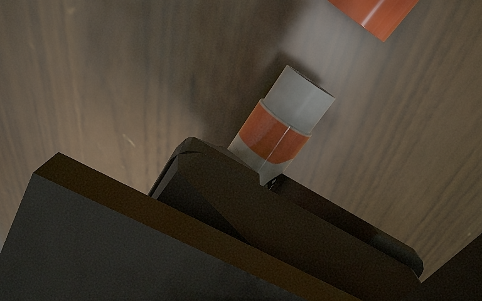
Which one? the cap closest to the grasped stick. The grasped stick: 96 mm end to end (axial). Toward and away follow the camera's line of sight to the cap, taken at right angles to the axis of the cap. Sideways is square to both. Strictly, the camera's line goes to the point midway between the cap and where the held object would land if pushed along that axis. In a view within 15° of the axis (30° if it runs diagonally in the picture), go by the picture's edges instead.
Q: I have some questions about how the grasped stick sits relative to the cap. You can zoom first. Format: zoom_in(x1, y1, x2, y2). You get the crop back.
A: zoom_in(170, 0, 460, 290)
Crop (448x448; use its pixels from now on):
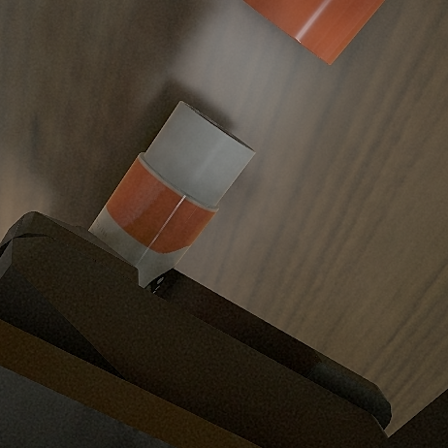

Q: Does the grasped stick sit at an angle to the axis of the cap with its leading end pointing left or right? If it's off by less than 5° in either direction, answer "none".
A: none

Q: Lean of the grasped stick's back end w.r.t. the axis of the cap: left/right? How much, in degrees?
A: 3° right
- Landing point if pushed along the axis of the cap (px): (289, 35)
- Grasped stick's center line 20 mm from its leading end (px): (174, 187)
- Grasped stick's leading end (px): (218, 126)
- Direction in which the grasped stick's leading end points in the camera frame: [0.53, -0.78, -0.33]
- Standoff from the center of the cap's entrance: 26.8 mm

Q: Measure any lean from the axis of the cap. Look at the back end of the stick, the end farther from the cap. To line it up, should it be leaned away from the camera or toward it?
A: Away

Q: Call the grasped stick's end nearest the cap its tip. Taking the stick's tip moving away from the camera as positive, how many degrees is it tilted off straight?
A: 10°
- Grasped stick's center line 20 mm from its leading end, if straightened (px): (174, 182)
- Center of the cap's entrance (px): (284, 31)
